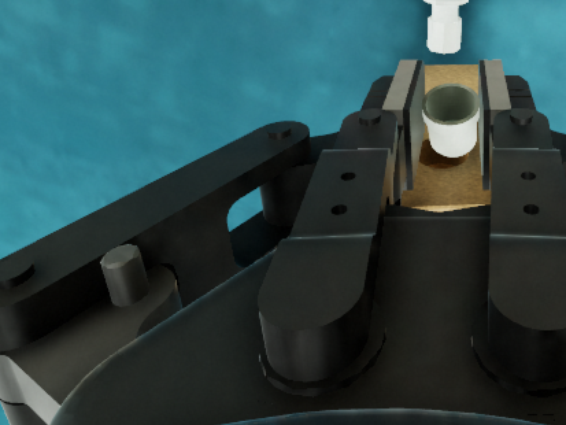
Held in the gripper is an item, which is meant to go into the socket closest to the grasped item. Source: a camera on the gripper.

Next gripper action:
Tilt the item's back end 4° right and 17° to the far side, pivoting on its leading end. Move the item 3.6 mm left and 2.9 mm to the near side. Then slide it straight in.
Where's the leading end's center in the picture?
(453, 141)
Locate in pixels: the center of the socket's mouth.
(441, 152)
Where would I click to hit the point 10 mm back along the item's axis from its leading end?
(452, 119)
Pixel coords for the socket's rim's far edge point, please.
(442, 137)
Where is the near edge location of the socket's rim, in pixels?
(440, 168)
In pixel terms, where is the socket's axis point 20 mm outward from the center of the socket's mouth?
(442, 93)
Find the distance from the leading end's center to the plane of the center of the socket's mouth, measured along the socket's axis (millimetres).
1.9
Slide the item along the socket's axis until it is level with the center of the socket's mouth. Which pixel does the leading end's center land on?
(453, 147)
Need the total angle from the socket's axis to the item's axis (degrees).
18
